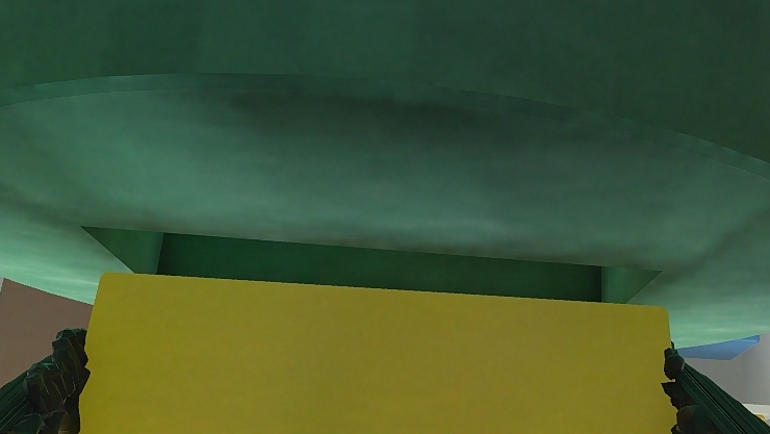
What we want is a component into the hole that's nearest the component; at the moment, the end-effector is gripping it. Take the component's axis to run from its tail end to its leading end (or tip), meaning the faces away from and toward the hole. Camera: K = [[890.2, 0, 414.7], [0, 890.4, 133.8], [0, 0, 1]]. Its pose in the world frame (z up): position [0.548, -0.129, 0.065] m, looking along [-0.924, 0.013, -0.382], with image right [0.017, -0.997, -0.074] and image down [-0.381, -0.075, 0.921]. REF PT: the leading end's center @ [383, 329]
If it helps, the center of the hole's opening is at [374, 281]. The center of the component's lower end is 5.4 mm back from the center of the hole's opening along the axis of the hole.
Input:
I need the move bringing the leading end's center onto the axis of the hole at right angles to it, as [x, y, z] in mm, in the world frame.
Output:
[0.9, 1.6, 0.0]
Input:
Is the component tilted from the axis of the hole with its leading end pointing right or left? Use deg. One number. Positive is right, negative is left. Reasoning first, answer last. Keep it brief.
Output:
Leading end at [383, 329]
10 mm back along its center line: [377, 417]
If it were straight, that would be at [375, 419]
The difference has a component of 1.7 px right
At about 9.02 px/mm, that's 1.7 / 9.02 = 0.2 mm
Its tail end leans asin(0.2 / 10) = 1° that way, so its leading end points left
Final answer: -1
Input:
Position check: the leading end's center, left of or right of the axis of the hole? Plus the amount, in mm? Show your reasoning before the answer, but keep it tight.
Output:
Leading end at [383, 329], hole at [374, 281]
Gap along the axis ≈ 5.4 mm
Pushed straight in, it lands at [387, 284]
Its miss has a component of 13.9 px right
Scale that way ≈ 8.5 px/mm
Offset = 13.9 / 8.5 = 1.6 mm
Final answer: 1.6 mm right
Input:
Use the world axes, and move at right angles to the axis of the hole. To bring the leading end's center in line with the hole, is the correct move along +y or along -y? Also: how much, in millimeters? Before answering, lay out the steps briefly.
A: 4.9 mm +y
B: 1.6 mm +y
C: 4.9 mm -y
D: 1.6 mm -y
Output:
Move right ≈ -1.6 mm, along [-0.04, -1.00, 0.00]
Move farther from the camera ≈ -0.8 mm, along [-1.00, 0.04, 0.00]
y: -1.6 × -1.0 + -0.8 × 0.04 = 1.6 mm
Final answer: B
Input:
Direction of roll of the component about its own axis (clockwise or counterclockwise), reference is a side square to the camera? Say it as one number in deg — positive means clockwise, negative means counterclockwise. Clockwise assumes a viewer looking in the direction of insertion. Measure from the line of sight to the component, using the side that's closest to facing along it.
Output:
0
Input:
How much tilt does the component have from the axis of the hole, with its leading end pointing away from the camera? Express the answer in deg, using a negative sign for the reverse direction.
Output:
+9
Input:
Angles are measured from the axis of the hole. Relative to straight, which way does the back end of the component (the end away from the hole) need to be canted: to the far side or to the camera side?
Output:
Far side
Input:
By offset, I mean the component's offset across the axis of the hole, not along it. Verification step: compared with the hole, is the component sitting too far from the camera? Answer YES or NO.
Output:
YES
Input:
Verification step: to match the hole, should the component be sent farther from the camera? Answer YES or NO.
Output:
NO
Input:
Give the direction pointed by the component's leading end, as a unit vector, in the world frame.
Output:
[-0.15, 0.02, -0.99]
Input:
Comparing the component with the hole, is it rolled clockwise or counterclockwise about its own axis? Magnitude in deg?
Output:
1° clockwise
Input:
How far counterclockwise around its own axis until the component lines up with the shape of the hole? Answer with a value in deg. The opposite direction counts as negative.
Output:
+1
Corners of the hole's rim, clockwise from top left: [80, 225], [663, 270], [602, 324], [153, 289]
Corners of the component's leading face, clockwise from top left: [102, 267], [667, 303], [604, 378], [156, 351]
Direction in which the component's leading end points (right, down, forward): [0.05, -0.86, 0.52]
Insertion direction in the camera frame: [0.07, -0.92, 0.38]
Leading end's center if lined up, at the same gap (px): [369, 327]
